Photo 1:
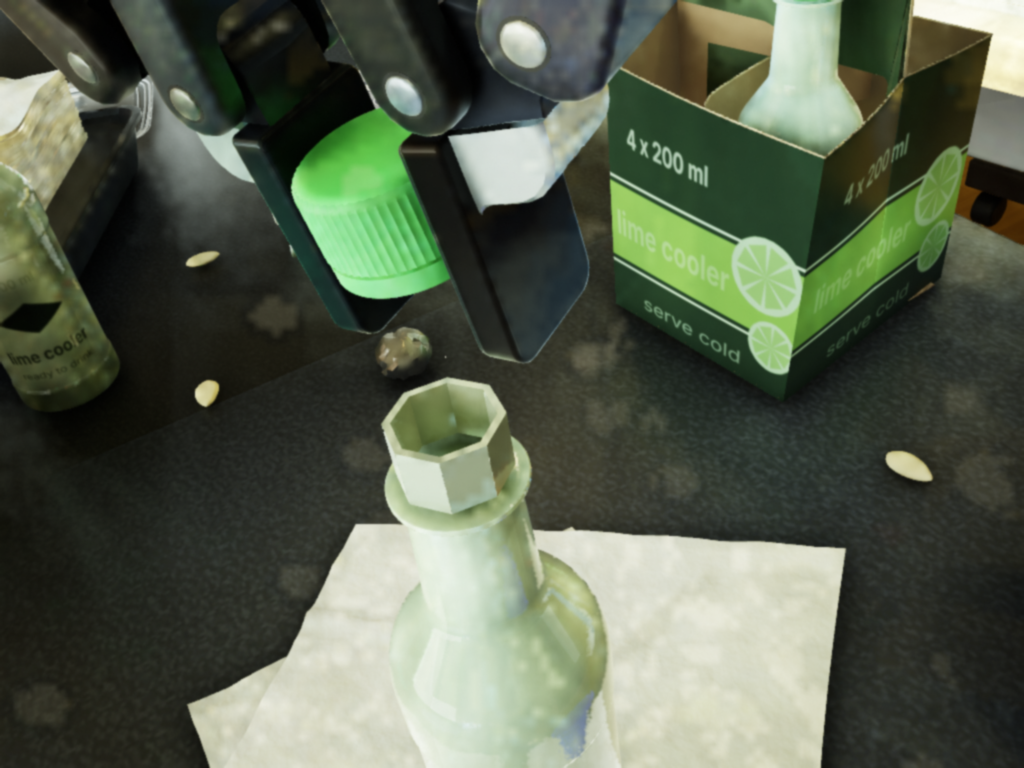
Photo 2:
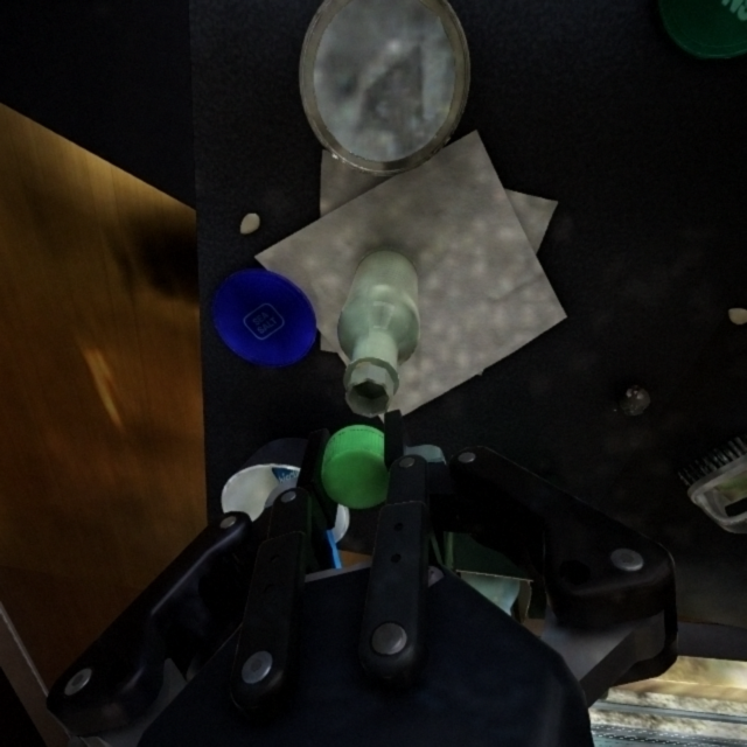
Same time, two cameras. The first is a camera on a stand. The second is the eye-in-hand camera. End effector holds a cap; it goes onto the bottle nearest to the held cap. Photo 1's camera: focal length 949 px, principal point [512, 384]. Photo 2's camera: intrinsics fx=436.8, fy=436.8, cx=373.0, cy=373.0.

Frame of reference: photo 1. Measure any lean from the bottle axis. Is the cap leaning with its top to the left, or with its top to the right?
Top to the left
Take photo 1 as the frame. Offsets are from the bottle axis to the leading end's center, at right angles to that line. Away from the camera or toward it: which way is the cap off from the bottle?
away
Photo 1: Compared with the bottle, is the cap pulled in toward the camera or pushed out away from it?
Pushed out
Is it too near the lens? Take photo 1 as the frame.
No
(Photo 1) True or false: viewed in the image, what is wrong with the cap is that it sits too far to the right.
True
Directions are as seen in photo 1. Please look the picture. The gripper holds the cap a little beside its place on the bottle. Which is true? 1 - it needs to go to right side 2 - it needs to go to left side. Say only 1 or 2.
2
